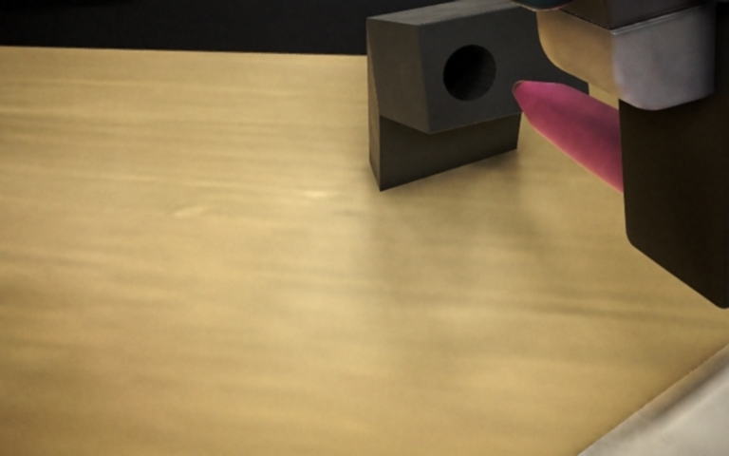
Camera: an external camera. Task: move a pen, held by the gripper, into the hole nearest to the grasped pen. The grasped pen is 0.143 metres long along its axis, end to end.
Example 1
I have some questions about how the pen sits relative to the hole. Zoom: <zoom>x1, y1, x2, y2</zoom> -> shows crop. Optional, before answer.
<zoom>420, 0, 710, 290</zoom>
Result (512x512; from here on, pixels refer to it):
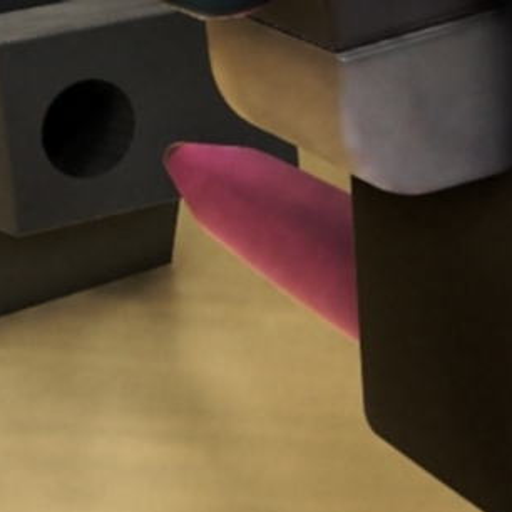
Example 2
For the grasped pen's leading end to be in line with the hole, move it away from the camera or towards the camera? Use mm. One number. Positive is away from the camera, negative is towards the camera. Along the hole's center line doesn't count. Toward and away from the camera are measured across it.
0.2
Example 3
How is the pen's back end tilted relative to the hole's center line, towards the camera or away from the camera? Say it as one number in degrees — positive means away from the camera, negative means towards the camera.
0
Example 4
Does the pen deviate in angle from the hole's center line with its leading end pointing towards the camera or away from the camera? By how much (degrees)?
0 degrees
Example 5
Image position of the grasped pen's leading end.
(174, 154)
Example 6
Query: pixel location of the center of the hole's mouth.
(88, 129)
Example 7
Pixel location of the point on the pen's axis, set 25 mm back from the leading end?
(296, 230)
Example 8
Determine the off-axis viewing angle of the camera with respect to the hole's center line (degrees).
28 degrees
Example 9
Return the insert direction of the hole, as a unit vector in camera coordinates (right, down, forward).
[-0.36, -0.25, 0.90]
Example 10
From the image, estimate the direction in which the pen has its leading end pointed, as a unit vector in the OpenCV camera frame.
[-0.32, -0.41, 0.86]
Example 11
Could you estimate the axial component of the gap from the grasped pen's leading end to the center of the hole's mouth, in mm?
20.2 mm
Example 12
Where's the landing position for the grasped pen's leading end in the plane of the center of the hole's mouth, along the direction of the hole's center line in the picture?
(86, 133)
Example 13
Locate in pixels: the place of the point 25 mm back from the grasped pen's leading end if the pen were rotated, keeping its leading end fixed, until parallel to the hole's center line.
(311, 187)
